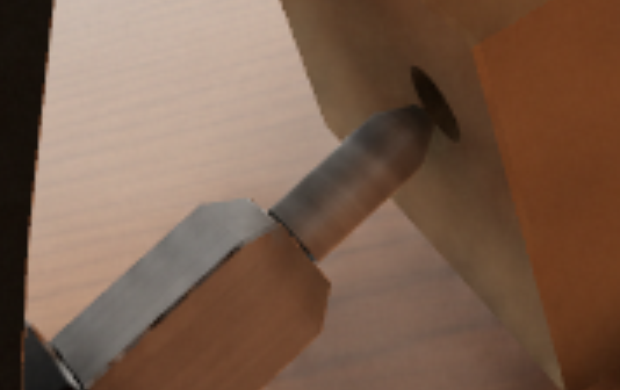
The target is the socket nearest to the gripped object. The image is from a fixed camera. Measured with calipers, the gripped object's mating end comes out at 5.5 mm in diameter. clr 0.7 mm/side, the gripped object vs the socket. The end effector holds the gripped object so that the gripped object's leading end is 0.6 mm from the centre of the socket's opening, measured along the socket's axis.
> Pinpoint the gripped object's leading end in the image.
[426, 114]
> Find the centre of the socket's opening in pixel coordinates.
[435, 104]
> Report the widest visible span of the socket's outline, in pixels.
91 px
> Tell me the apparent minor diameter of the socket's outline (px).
22 px
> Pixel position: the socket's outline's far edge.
[426, 110]
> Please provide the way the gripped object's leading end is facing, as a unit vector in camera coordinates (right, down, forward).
[0.72, -0.66, 0.21]
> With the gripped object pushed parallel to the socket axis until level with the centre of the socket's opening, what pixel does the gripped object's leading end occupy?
[433, 110]
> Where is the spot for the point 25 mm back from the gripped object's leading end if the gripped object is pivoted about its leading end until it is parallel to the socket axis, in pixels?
[140, 289]
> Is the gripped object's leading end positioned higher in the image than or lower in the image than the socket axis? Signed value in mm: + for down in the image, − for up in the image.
0
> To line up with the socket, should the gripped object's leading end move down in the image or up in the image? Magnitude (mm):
0 mm
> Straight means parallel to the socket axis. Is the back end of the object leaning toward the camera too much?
No
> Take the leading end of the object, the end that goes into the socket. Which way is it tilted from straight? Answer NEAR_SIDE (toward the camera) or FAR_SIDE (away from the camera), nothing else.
NEAR_SIDE
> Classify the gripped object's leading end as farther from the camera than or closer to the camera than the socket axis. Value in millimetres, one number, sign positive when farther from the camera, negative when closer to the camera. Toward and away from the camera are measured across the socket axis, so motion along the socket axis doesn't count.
+2
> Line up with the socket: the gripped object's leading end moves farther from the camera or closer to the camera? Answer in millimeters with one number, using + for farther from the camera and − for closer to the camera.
-2
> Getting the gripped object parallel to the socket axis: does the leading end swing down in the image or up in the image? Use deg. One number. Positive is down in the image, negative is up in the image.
+11.1
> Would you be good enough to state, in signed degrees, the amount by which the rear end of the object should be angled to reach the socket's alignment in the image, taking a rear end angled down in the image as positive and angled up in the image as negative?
-11.1°
